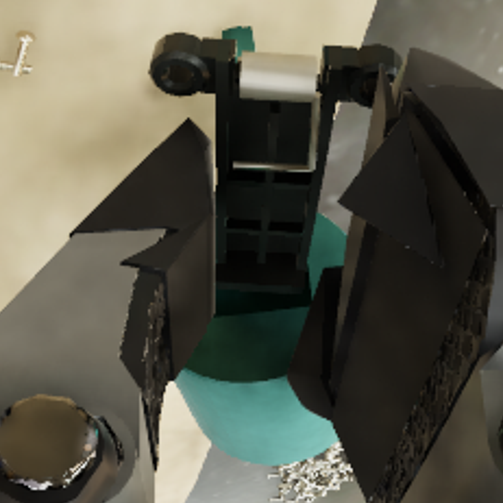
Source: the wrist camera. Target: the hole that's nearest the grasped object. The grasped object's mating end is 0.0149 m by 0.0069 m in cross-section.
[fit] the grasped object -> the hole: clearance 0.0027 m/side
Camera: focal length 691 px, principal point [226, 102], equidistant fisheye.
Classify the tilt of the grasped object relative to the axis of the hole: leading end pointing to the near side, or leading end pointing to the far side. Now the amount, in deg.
Far side, 6.3 degrees
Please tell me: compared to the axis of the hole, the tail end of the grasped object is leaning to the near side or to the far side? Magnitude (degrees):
Near side, 6.3 degrees
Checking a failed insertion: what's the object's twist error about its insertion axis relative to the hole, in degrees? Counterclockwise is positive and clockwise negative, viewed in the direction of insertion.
-5.9°
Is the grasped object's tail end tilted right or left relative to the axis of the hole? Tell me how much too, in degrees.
Right, 9.2 degrees
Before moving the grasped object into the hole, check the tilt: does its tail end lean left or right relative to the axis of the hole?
Right
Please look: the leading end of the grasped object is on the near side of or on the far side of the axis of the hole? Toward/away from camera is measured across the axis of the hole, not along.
Near side
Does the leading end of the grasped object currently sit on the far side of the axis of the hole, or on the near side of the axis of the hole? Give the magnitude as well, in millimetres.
Near side, 1 mm
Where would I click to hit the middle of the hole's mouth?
[251, 283]
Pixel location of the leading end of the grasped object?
[260, 274]
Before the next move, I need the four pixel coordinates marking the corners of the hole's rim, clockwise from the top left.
[194, 262], [305, 248], [312, 305], [193, 319]
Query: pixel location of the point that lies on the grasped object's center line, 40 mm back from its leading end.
[275, 110]
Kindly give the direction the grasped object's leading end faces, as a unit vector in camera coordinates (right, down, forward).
[-0.01, 0.70, 0.71]
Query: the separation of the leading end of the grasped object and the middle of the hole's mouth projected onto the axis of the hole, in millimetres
4 mm
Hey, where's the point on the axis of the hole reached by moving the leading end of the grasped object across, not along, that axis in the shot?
[248, 271]
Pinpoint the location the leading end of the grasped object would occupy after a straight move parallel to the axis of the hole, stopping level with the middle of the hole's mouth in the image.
[262, 286]
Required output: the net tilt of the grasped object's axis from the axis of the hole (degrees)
11.2 degrees
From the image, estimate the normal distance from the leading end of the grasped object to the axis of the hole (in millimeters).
2 mm
